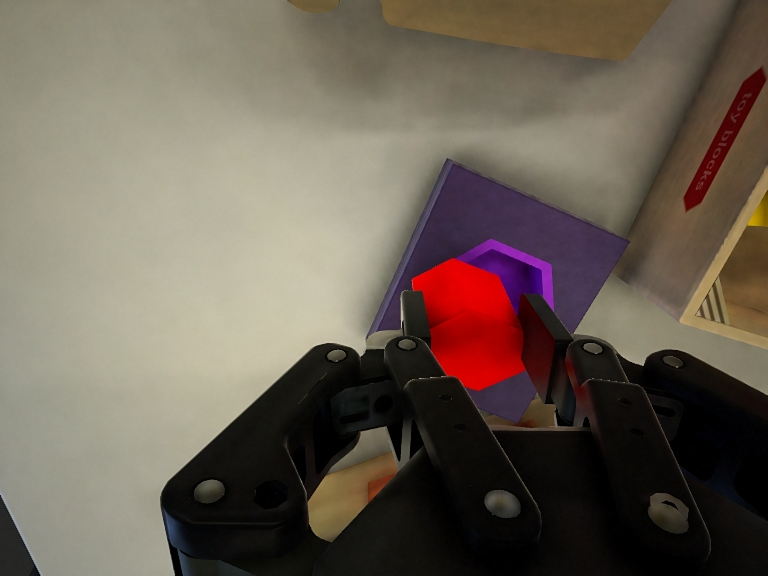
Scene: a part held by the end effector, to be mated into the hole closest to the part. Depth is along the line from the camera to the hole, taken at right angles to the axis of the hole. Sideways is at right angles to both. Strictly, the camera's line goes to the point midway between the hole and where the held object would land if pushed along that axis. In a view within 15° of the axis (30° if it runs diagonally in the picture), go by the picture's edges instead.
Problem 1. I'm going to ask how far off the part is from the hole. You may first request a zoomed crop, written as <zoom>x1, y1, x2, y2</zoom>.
<zoom>320, 120, 590, 390</zoom>
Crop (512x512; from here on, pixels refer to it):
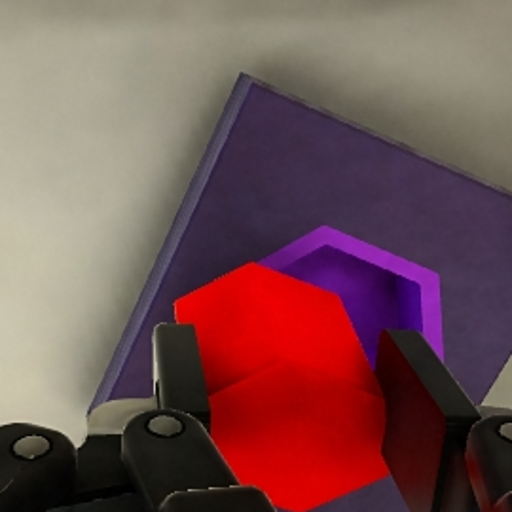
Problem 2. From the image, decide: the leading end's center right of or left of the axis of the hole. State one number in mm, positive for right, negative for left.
-15.2
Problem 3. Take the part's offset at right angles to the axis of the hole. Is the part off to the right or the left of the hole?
It's off to the left.
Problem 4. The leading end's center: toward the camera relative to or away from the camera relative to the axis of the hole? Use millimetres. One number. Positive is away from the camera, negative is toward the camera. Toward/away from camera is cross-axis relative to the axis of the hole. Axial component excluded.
-10.7
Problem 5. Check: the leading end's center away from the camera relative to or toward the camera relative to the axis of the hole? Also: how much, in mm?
toward, 10.7 mm
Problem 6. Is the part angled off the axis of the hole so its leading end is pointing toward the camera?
yes
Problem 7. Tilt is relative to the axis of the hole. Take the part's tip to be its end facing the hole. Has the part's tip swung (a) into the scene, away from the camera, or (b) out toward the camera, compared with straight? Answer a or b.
b
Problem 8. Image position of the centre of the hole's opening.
(334, 330)
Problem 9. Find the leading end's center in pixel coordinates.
(260, 331)
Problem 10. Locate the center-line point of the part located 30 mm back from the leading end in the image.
(282, 411)
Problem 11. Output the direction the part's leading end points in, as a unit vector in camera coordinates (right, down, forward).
[-0.01, -0.50, 0.87]
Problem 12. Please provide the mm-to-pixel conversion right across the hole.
4.4
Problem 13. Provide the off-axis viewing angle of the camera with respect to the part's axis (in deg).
32 degrees
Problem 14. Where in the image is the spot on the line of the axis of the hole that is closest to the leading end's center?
(342, 346)
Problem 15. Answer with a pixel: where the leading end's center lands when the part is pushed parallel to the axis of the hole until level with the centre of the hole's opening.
(255, 316)
